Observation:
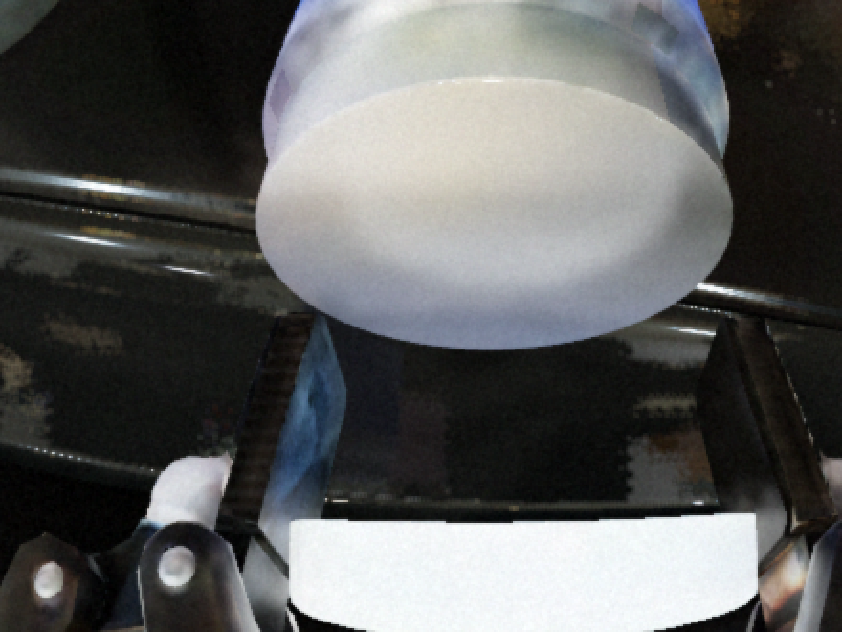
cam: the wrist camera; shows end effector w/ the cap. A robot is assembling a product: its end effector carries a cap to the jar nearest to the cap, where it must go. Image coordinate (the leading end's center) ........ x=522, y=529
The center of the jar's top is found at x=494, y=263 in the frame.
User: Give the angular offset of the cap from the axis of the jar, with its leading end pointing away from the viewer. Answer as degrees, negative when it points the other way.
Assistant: -2.7
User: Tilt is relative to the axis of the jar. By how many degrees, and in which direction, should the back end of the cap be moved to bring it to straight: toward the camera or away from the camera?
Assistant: 2.7°, toward the camera
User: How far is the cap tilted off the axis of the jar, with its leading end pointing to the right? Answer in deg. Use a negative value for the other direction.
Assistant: 0.8
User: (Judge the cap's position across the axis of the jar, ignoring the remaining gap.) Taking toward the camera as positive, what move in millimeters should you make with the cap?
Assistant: 25.4 mm
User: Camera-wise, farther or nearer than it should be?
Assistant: Farther
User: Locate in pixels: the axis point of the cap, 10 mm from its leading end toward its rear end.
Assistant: x=524, y=596
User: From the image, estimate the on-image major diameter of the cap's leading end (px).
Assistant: 463
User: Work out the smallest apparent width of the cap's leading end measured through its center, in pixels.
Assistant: 21
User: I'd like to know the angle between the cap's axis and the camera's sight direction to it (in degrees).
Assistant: 88.5
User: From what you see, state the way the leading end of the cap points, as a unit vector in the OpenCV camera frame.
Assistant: [-0.02, -0.91, 0.42]
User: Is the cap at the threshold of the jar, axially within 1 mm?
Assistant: No
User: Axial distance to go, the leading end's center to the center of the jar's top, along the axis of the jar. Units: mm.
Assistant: 29.5 mm
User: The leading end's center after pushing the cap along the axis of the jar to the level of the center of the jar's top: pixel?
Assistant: x=517, y=343
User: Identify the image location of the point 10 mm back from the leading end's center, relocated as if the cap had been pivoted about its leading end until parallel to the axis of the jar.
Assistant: x=525, y=597
